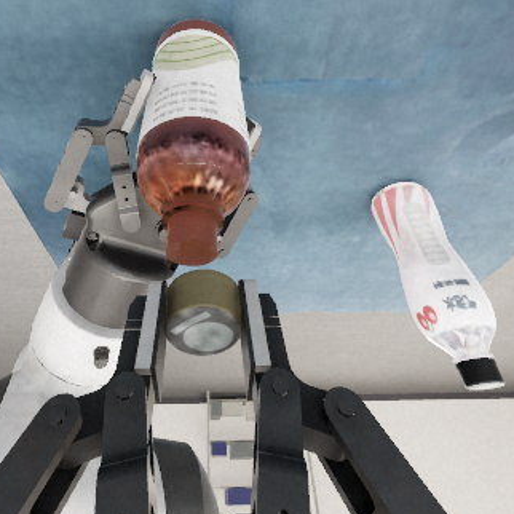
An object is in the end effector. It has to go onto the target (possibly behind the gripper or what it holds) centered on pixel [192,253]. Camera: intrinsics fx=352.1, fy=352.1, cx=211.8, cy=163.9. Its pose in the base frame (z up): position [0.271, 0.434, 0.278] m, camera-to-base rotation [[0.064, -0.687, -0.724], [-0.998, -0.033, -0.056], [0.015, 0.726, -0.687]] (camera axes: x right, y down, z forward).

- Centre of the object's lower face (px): [203, 295]
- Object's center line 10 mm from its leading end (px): [203, 315]
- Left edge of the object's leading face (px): [166, 295]
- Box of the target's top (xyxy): [165, 239, 218, 266]
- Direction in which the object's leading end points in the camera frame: [-0.02, -0.48, 0.88]
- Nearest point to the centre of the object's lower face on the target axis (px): [190, 301]
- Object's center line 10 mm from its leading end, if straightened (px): [203, 320]
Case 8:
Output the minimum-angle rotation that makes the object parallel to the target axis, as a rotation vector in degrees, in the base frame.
[1, -18, 0]
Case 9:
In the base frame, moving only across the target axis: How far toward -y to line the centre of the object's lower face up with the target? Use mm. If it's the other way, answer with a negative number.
-5
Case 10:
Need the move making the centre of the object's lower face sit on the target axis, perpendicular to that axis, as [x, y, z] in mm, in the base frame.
[-5.8, 5.2, 0.0]
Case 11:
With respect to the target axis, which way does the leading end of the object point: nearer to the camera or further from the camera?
Further
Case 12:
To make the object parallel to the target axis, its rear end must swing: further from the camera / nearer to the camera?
Further
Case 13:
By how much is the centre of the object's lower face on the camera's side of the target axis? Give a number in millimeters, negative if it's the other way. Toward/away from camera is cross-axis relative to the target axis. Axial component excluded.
6
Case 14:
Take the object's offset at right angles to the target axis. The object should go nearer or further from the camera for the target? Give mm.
Further, 6 mm.
